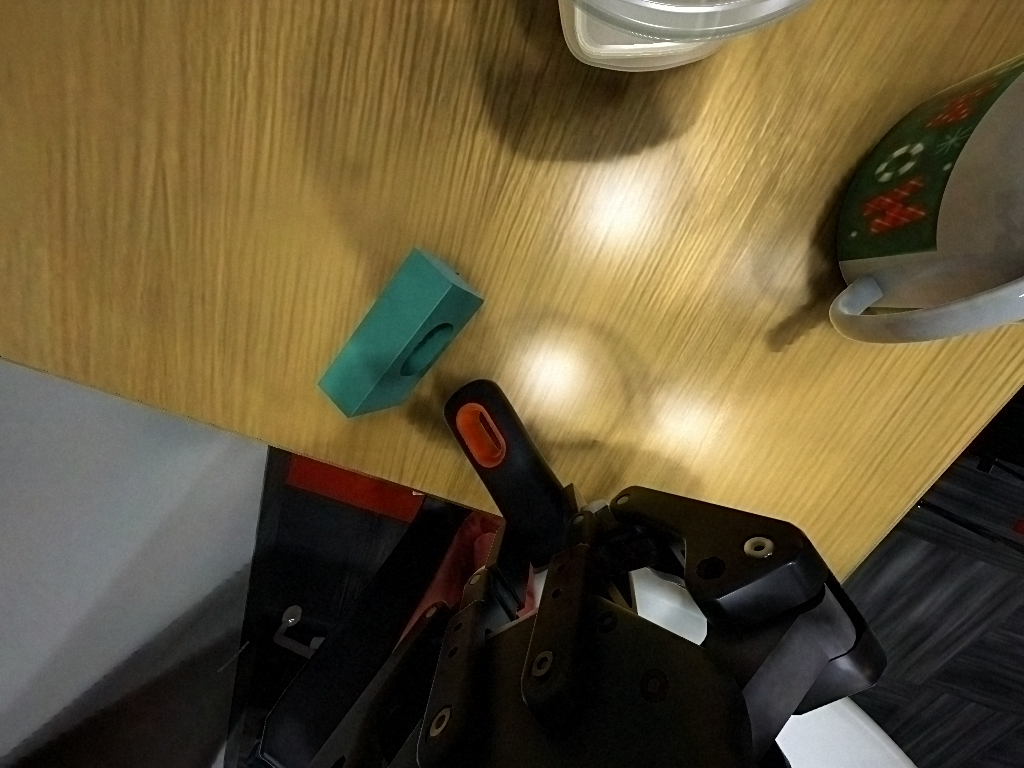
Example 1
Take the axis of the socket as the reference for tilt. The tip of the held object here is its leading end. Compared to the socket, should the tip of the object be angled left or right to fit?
Left.
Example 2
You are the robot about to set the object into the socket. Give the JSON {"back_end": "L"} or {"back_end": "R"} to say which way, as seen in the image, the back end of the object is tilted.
{"back_end": "L"}
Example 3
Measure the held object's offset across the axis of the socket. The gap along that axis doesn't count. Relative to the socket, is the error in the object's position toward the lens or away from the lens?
Away from the lens
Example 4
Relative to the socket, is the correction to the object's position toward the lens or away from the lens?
Toward the lens
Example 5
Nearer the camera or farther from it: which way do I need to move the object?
Nearer the camera.
